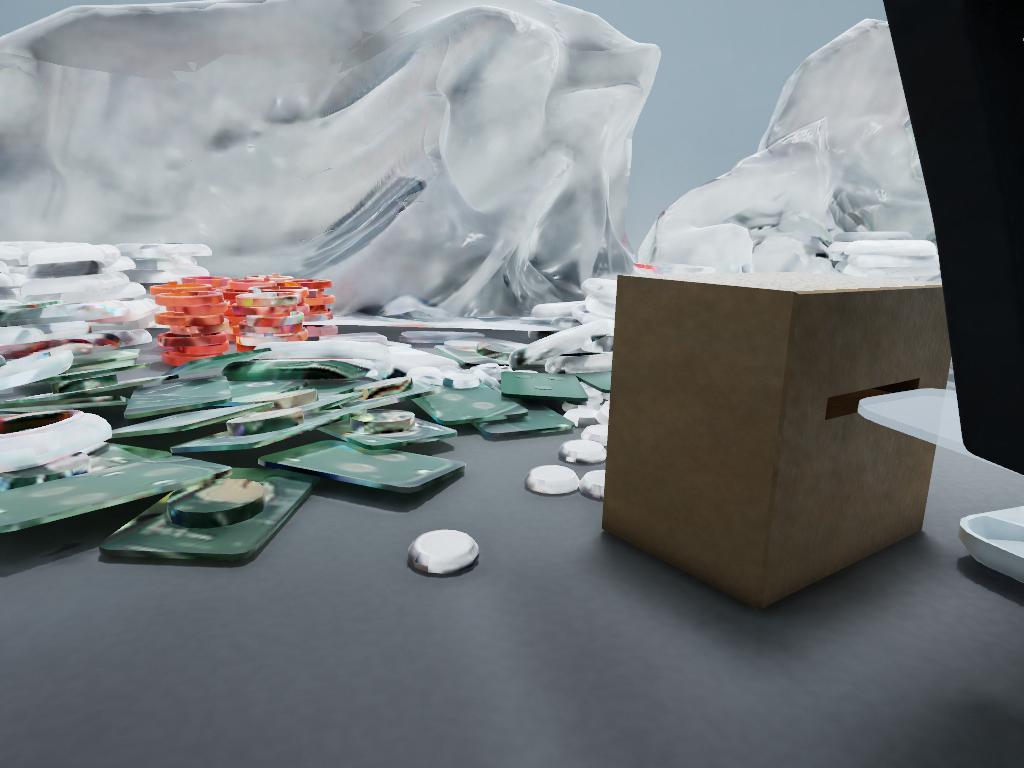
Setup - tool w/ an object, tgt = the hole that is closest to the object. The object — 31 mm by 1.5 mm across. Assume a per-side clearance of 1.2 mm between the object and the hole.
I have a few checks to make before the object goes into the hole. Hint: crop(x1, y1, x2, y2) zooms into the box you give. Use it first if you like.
crop(730, 250, 1000, 520)
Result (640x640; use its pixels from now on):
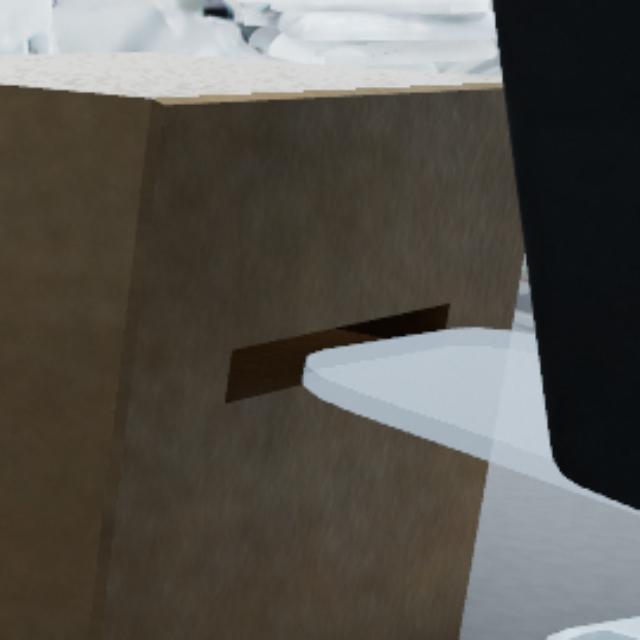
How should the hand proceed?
Swing the object's rear end 6° toward the top of the picture and 4° away from the viewer, pivoting on its leading end. Move the object 3.2 mm toward the viewer. Then push it straight in.
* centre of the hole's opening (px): (345, 349)
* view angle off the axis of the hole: 66°
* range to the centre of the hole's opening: 14.2 cm
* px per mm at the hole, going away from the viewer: 6.1
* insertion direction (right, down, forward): [-0.59, -0.19, 0.79]
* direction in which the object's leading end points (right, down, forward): [-0.50, -0.29, 0.82]
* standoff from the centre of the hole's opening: 1.5 mm
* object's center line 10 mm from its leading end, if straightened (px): (527, 376)
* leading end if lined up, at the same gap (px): (365, 353)
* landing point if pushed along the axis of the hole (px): (366, 344)
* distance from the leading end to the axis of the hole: 3.3 mm
